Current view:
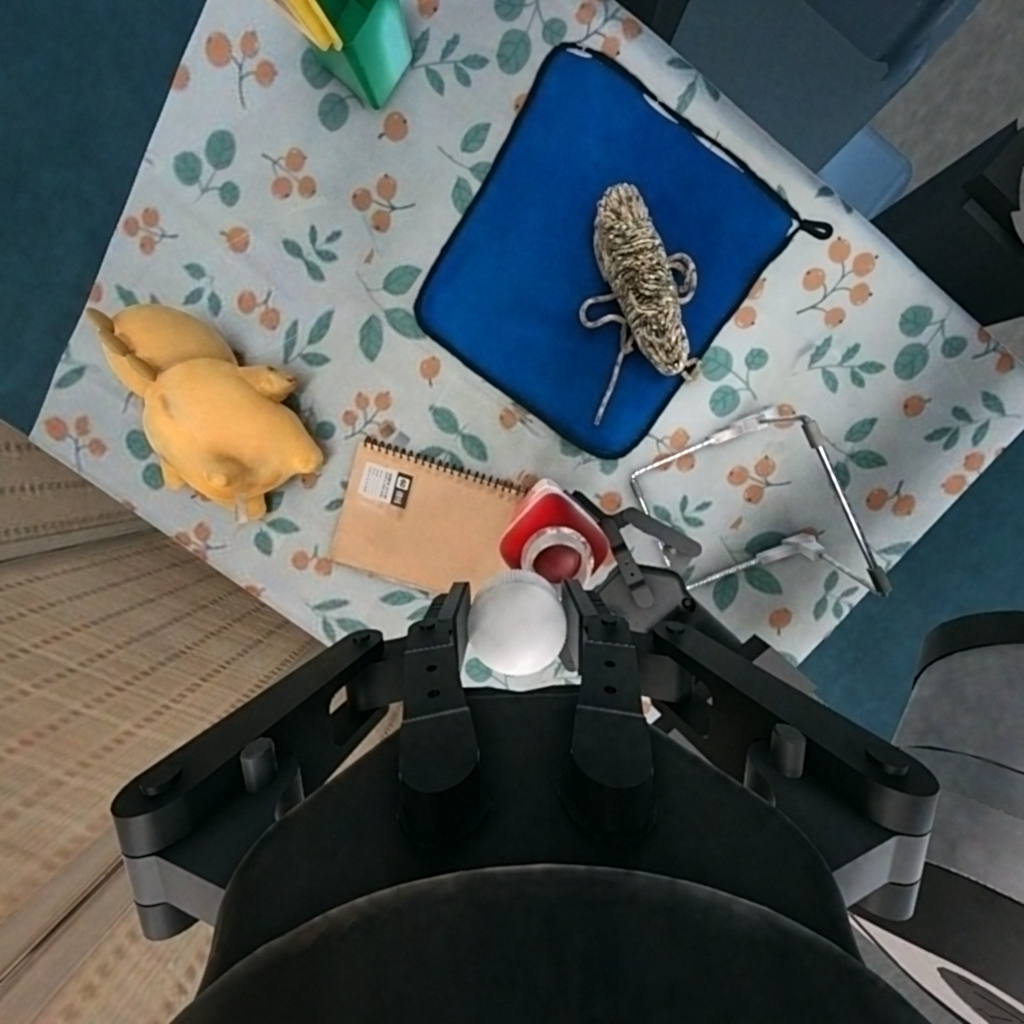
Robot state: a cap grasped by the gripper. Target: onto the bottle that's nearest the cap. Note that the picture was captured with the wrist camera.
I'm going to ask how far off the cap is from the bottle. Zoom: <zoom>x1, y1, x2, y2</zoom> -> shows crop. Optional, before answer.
<zoom>370, 460, 610, 700</zoom>
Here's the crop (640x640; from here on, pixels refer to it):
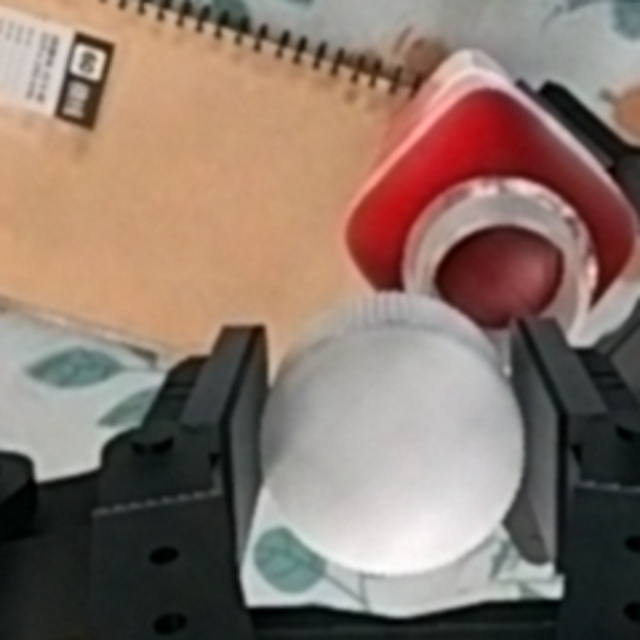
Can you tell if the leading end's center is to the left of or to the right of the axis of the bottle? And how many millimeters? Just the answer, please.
Left, 22 mm
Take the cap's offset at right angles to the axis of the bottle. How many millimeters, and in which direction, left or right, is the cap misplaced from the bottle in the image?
22 mm, left
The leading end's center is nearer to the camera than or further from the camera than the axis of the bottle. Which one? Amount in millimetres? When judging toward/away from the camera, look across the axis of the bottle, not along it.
Further, 9 mm
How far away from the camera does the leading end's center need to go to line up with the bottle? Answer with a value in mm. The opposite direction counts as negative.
-9
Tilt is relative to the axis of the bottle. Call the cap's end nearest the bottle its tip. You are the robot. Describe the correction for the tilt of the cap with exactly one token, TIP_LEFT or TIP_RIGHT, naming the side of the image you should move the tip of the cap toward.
TIP_RIGHT
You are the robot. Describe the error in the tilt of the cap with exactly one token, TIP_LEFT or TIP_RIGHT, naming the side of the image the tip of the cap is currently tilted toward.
TIP_LEFT
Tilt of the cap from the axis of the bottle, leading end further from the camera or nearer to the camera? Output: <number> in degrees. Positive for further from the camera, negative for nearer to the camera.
4
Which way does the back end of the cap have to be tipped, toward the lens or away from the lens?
Away from the lens
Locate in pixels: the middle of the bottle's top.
(504, 297)
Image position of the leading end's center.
(390, 410)
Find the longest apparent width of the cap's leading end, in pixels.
243 px
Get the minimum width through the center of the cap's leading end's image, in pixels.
234 px
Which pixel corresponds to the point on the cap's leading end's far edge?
(398, 526)
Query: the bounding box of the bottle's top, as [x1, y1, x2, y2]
[420, 215, 589, 377]
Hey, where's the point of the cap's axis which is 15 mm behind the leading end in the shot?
(392, 447)
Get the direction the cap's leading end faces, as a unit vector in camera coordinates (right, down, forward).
[0.00, -0.10, 1.00]
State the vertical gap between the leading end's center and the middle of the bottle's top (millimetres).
29 mm
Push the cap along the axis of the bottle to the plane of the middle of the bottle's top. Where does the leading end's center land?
(396, 345)
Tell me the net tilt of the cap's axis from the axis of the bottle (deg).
5°
